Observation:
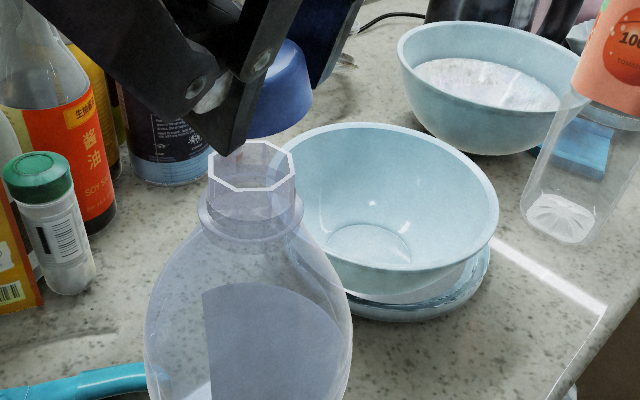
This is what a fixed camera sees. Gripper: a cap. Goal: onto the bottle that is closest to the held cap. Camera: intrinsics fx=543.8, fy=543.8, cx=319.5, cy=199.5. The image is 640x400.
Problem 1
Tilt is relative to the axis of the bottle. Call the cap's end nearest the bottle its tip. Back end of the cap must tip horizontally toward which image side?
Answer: Right

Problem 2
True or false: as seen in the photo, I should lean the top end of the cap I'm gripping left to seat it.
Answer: False

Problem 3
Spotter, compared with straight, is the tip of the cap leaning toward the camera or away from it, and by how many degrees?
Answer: Away from the camera, 3.9°

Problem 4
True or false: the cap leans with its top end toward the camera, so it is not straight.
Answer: True

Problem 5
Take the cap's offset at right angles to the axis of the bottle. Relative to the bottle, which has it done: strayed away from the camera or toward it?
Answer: away
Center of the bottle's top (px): x=251, y=164
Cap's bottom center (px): x=259, y=105
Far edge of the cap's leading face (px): x=258, y=76
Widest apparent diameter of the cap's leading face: 109 px
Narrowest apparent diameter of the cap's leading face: 61 px

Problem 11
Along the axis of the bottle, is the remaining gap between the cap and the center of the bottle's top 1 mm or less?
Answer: No
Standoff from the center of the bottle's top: 14 mm
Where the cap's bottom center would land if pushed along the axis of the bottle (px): x=258, y=143
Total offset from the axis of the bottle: 11 mm
